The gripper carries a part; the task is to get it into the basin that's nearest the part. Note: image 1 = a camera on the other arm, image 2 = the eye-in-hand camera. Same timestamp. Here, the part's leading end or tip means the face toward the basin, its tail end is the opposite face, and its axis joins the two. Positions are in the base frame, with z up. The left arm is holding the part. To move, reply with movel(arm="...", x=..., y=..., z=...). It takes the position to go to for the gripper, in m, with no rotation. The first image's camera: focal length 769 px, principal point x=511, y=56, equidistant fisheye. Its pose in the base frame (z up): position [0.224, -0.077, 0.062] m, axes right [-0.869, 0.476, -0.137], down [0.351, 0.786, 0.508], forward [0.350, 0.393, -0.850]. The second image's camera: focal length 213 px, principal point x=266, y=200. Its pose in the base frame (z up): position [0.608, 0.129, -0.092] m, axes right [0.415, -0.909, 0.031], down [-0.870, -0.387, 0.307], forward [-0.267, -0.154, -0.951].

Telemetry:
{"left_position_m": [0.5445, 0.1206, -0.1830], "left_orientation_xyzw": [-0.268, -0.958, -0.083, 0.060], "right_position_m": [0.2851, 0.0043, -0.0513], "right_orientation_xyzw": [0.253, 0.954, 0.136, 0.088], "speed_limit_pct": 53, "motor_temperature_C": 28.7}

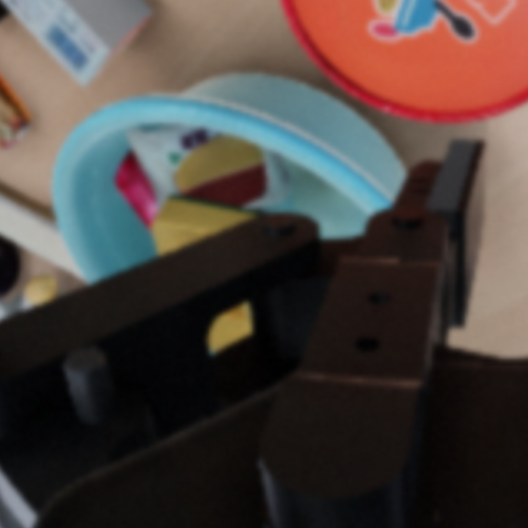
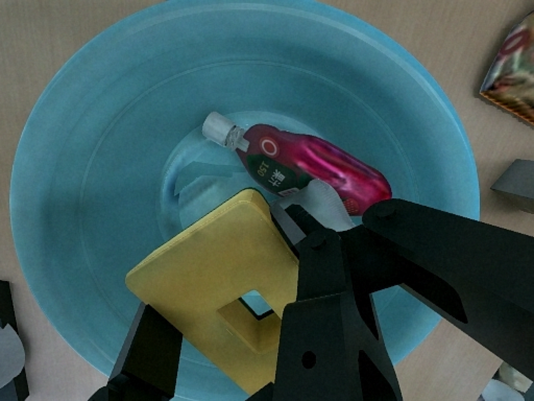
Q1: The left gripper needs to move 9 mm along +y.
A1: movel(arm="left", x=0.5445, y=0.1296, z=-0.1830)
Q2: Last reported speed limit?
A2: 53%
